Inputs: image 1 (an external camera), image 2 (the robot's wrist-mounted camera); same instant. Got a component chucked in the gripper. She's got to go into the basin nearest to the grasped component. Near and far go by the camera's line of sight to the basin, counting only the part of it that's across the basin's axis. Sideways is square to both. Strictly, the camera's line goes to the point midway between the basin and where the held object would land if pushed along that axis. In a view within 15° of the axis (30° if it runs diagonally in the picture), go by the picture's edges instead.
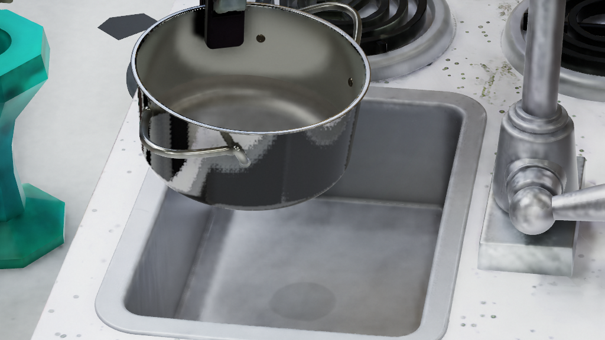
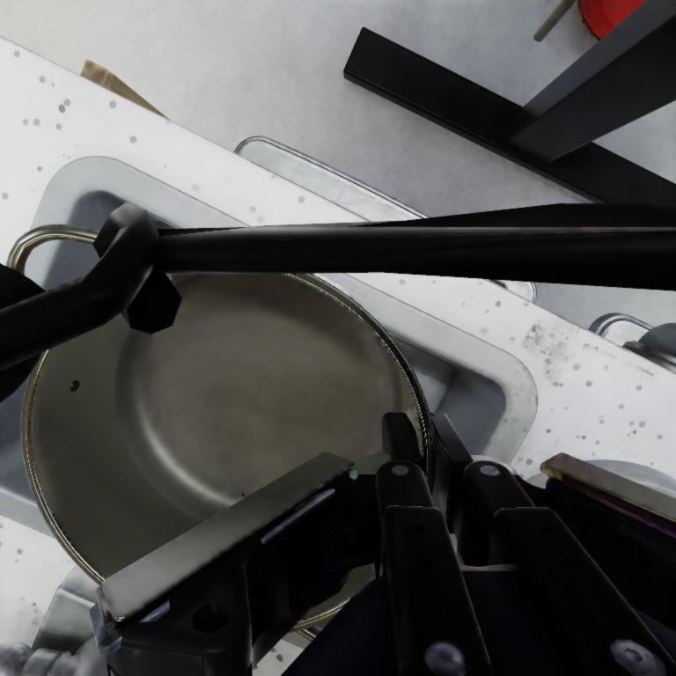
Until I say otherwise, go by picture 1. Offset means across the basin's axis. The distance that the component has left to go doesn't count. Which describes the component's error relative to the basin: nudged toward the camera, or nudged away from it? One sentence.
It's nudged away from the camera.
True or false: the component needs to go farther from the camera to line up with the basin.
False
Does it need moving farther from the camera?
No.
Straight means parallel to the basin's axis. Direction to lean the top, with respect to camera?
Away from the camera.
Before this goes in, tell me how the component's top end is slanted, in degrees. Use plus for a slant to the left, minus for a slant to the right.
-5°
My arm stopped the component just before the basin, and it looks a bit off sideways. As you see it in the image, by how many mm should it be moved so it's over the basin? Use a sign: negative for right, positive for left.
-31 mm
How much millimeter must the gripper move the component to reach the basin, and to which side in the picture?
31 mm to the right
